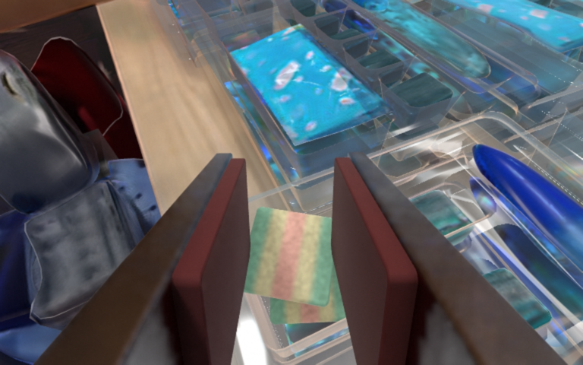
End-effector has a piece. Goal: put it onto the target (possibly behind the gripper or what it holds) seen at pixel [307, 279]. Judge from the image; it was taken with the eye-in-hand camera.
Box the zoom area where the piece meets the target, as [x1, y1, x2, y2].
[240, 165, 440, 365]
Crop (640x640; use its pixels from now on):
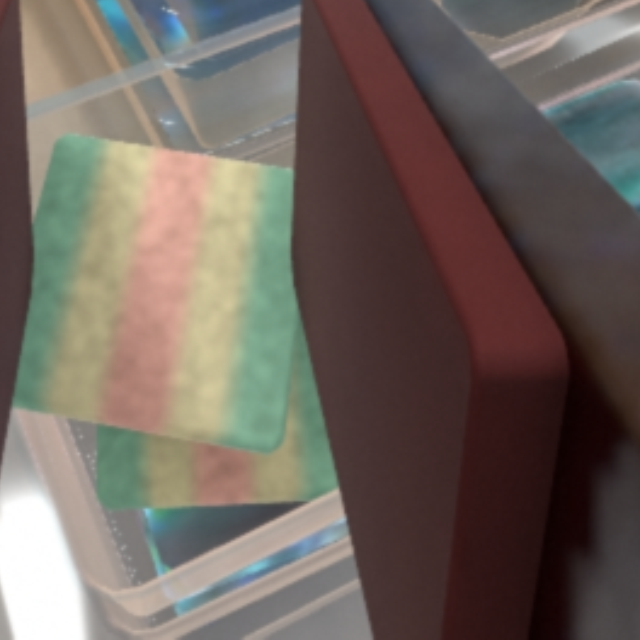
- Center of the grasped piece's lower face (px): [160, 289]
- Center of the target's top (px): [217, 366]
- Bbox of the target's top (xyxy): [93, 246, 357, 503]
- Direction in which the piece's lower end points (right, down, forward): [-0.01, 0.58, 0.82]
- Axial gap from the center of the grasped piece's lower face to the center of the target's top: 14.2 mm
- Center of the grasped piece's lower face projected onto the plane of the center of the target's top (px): [172, 366]

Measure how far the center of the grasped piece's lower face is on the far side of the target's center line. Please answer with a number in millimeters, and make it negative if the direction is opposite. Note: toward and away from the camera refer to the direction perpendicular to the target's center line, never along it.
0.5

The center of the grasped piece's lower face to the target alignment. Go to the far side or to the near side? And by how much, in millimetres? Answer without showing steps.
Near side, 0.5 mm

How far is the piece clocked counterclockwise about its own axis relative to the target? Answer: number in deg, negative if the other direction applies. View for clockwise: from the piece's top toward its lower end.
-12

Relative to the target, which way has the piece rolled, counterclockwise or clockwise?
Clockwise

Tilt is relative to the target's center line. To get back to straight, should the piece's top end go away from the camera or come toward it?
Away

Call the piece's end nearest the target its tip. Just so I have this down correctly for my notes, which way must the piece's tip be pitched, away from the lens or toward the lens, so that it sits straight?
Toward

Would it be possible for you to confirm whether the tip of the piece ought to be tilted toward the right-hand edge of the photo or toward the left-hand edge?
It ought to be tilted toward the right-hand edge.

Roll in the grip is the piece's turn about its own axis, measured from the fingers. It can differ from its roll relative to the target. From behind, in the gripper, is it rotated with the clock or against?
with

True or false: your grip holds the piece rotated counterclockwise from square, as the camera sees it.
False
